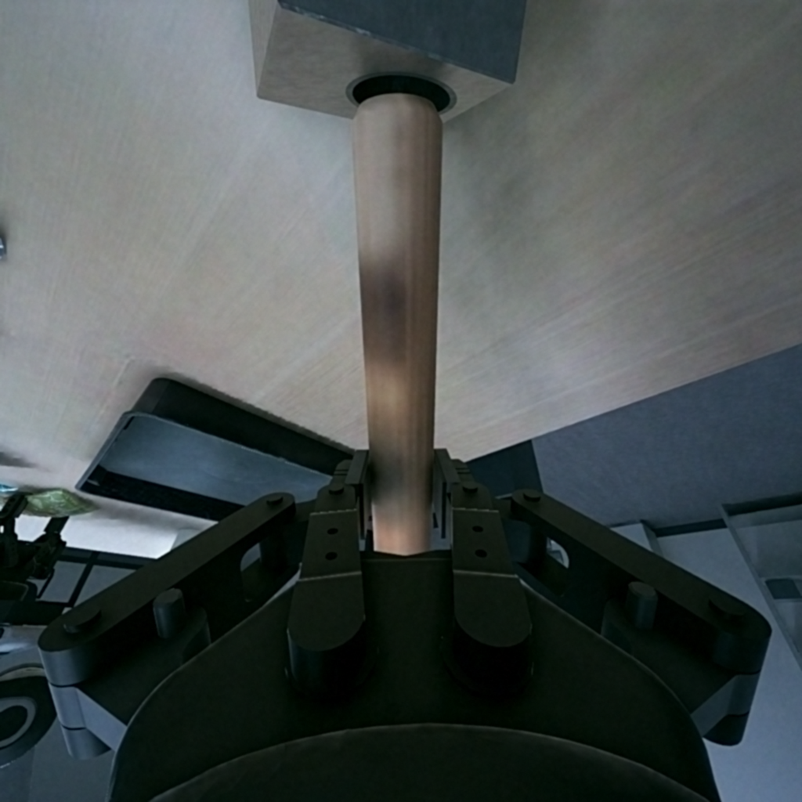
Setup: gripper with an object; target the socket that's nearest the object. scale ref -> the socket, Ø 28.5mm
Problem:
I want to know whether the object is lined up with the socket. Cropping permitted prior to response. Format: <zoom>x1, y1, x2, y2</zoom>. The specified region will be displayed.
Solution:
<zoom>200, 0, 620, 420</zoom>
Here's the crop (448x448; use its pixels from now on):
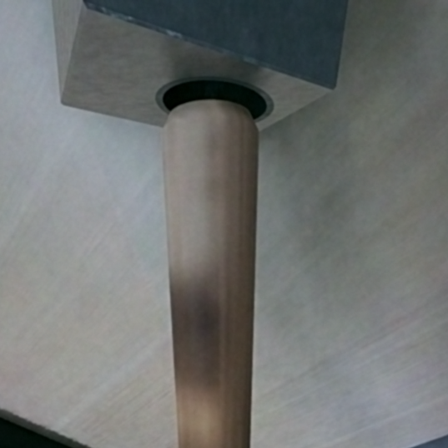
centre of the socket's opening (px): [214, 105]
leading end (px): [209, 117]
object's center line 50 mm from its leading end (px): [212, 310]
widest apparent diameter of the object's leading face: 88 px
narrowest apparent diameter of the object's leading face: 35 px
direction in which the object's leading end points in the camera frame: [-0.01, -0.92, -0.39]
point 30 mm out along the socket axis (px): [209, 229]
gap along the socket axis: 3.6 mm
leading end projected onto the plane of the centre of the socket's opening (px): [210, 100]
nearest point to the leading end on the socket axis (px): [214, 121]
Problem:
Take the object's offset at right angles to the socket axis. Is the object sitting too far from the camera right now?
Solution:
No
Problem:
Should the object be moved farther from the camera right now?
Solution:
Yes
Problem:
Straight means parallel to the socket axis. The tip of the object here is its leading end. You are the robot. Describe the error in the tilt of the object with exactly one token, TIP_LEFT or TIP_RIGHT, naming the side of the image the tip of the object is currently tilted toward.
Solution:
TIP_LEFT
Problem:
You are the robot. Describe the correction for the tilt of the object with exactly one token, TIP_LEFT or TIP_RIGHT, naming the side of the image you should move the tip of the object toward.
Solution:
TIP_RIGHT
